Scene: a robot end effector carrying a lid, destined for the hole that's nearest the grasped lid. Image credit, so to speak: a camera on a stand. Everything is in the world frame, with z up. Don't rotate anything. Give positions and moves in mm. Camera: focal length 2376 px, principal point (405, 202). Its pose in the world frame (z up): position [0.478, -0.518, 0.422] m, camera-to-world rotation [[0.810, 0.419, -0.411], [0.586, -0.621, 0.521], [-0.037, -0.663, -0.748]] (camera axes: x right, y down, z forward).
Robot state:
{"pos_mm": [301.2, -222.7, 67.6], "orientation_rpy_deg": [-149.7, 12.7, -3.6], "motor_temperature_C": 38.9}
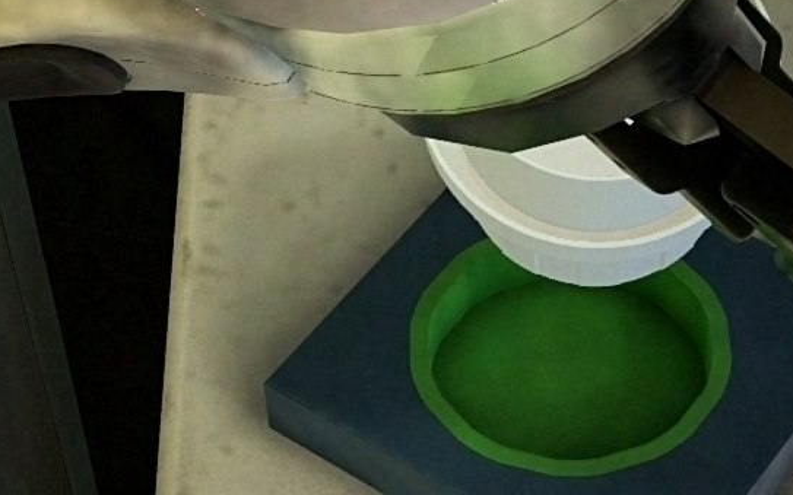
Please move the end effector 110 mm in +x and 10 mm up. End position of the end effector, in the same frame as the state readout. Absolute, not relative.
[411.2, -222.7, 77.6]
